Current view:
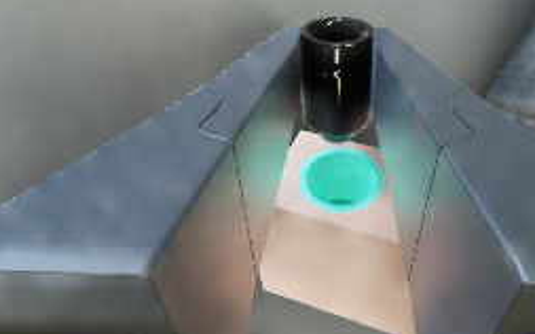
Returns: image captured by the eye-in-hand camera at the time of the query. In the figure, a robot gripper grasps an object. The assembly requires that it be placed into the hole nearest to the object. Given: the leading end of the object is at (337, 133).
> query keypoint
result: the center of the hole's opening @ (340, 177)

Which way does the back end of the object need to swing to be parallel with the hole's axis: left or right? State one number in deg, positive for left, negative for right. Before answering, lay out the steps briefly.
Leading end at (337, 133)
20 mm back along its center line: (337, 64)
If it were straight, that would be at (337, 67)
The difference has a component of 0.8 px left
At about 4.08 px/mm, that's 0.8 / 4.08 = 0.2 mm
Its back end leans asin(0.2 / 20) = 1° that way, so its leading end points right
=> -1
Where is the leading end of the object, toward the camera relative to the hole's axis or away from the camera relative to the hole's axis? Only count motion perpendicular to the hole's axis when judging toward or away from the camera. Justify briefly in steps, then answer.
Leading end at (337, 133), hole at (340, 177)
Gap along the axis ≈ 9.5 mm
Pushed straight in, it lands at (336, 161)
Its miss has a component of 15.8 px away from the camera
Scale that way ≈ 2.78 px/mm
Offset = 15.8 / 2.78 = 5.7 mm
=> away
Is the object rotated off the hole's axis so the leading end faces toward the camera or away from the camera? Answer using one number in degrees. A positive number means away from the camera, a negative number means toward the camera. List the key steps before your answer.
If it were straight, the object would be seen about 50° from end-on
It's seen about 55° from end-on
Its back end leans 55 - 50 = 5° away from the camera, so its leading end points toward the camera
=> -5
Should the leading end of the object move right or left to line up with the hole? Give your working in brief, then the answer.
Leading end at (337, 133), hole at (340, 177)
Gap along the axis ≈ 9.5 mm
Pushed straight in, it lands at (336, 161)
Its miss has a component of 4.1 px left
Scale that way ≈ 3.78 px/mm
Offset = 4.1 / 3.78 = 1.1 mm
=> right
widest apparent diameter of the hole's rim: 71 px
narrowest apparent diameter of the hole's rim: 54 px
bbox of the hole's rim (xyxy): [305, 152, 376, 205]
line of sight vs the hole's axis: 45°
